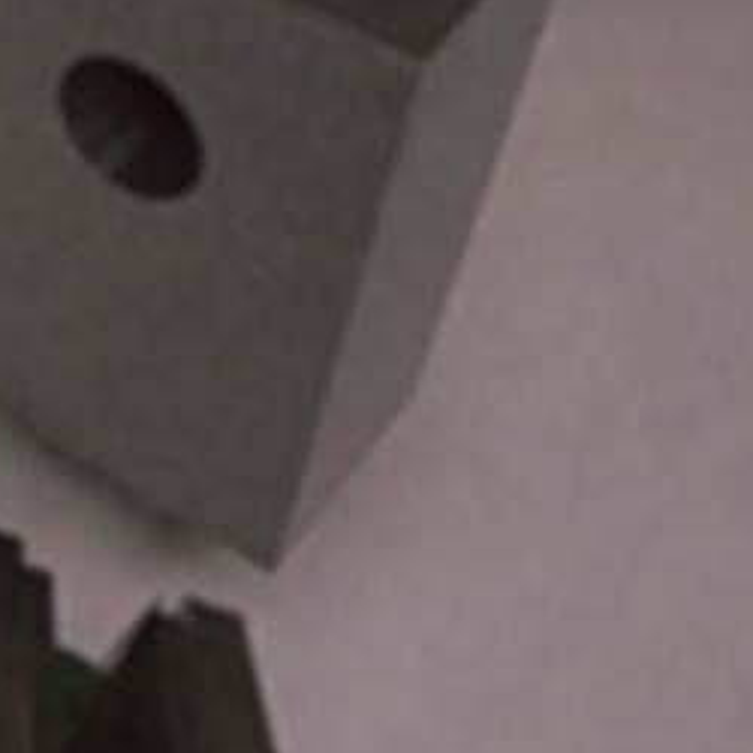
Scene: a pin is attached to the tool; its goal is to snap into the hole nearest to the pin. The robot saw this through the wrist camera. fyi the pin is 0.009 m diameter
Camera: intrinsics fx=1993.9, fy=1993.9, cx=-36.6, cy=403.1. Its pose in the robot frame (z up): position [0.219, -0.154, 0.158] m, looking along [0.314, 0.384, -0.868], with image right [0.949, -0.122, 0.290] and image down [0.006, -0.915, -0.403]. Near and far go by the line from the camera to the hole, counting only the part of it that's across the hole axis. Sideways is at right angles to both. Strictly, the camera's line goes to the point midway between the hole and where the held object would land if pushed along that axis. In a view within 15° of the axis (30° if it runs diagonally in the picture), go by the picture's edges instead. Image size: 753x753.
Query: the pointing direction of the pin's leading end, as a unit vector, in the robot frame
[0.73, 0.69, 0.01]
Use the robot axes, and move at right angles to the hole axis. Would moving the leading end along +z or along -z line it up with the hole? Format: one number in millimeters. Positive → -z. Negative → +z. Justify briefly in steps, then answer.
Move right ≈ -23.9 mm, along [0.69, -0.72, -0.01]
Move to the far side ≈ -7.6 mm, along [-0.01, 0.01, -1.00]
z: -23.9 × -0.01 + -7.6 × -1.0 = 7.8 mm
So: -7.8
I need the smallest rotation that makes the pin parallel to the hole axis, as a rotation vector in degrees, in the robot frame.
[-1, 1, 0]
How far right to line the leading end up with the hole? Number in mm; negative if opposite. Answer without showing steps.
-23.9
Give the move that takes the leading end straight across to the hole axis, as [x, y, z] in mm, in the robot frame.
[-16.5, 17.2, 7.9]
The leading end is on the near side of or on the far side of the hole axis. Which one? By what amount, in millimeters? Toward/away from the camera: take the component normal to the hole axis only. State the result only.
7.6 mm to the far side
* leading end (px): x=165, y=595
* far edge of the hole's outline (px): x=98, y=173
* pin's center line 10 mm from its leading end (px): x=81, y=696
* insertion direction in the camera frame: [0.60, -0.63, 0.49]
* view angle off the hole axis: 52 degrees
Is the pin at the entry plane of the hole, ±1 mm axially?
no
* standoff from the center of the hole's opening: 22.4 mm
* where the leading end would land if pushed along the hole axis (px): x=330, y=392
